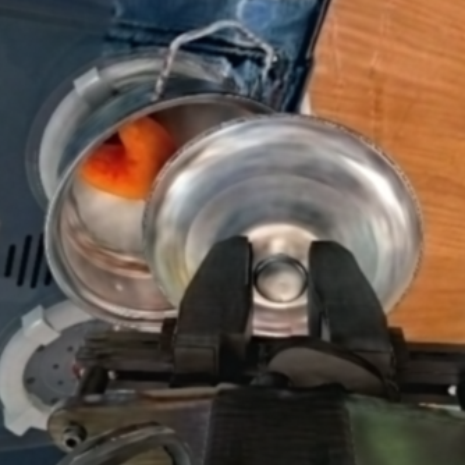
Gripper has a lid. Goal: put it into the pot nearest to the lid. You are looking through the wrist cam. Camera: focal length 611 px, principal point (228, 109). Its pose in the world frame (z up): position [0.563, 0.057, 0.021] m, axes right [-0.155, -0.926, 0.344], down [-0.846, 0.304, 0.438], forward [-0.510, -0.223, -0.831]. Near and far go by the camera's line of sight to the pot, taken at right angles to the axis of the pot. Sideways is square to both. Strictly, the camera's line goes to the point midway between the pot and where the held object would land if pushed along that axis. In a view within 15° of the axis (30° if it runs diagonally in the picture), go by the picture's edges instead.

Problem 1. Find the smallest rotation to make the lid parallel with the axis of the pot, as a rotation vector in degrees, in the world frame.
[24, -10, 0]

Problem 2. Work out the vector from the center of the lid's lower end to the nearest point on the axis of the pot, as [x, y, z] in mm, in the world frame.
[3.7, 25.5, 0.0]

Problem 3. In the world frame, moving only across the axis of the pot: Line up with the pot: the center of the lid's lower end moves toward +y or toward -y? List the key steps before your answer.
Move to the right ≈ -23.8 mm, along [0.25, -0.97, 0.00]
Move further from the camera ≈ -9.9 mm, along [-0.97, -0.25, 0.00]
y: -23.8 × -0.97 + -9.9 × -0.25 = 25.6 mm
Answer: +y

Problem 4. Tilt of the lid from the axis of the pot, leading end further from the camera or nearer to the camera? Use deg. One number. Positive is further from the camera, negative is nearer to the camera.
16

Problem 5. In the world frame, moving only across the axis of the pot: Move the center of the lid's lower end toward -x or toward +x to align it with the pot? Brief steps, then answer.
Move to the right ≈ -23.8 mm, along [0.25, -0.97, 0.00]
Move further from the camera ≈ -9.9 mm, along [-0.97, -0.25, 0.00]
x: -23.8 × 0.25 + -9.9 × -0.97 = 3.7 mm
Answer: +x

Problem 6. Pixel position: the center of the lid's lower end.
(280, 239)

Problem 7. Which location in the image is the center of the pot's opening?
(190, 220)

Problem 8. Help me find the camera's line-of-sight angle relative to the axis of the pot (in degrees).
41 degrees

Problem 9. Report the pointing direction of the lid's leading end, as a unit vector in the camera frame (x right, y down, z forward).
[0.08, -0.37, 0.92]

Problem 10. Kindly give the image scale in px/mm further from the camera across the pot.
2.1

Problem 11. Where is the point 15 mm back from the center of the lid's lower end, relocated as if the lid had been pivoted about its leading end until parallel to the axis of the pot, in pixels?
(300, 268)

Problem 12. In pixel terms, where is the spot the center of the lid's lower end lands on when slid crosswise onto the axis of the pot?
(209, 258)
